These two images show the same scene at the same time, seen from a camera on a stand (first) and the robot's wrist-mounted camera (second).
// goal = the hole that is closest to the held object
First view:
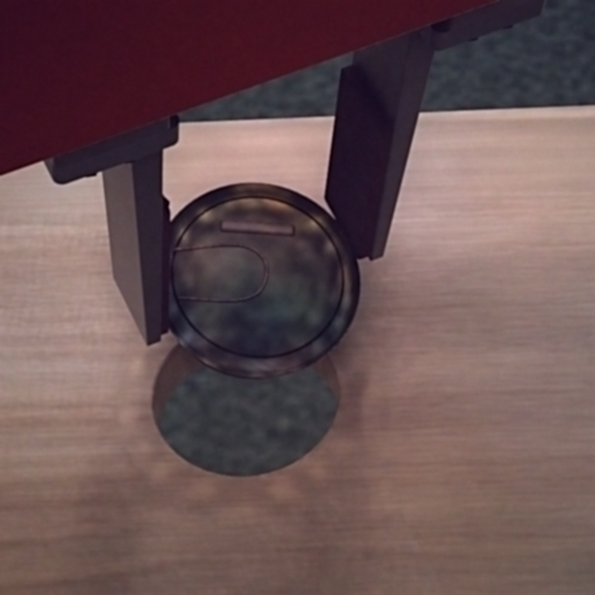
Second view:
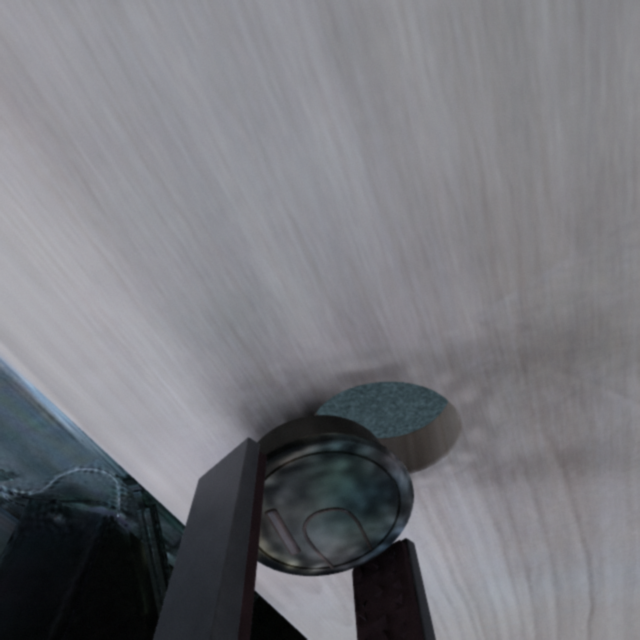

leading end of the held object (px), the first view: (250,296)
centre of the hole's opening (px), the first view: (245,394)
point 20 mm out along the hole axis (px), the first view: (238,348)
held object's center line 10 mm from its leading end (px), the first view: (255,281)
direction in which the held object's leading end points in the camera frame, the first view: [-0.13, 0.36, 0.92]
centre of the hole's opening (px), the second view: (384,434)
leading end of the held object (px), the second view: (315,475)
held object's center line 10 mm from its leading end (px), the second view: (319,500)
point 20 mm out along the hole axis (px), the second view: (390,495)
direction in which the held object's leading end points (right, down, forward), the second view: [-0.13, -0.41, 0.90]
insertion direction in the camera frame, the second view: [0.01, -0.64, 0.77]
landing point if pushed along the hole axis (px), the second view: (316,445)
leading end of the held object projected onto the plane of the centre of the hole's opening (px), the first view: (254,320)

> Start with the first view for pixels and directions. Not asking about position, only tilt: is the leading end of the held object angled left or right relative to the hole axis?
left

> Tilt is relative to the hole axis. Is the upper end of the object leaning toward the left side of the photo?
No

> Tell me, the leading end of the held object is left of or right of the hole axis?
right

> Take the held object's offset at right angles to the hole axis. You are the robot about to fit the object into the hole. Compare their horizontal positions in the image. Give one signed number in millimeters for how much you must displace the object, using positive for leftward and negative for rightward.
+4.7 mm

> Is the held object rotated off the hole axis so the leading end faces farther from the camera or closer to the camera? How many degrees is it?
14° farther

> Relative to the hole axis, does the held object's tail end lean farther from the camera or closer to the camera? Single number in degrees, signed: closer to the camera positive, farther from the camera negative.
14

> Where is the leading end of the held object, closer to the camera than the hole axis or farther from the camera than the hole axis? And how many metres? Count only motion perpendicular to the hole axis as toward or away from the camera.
0.0206 m farther
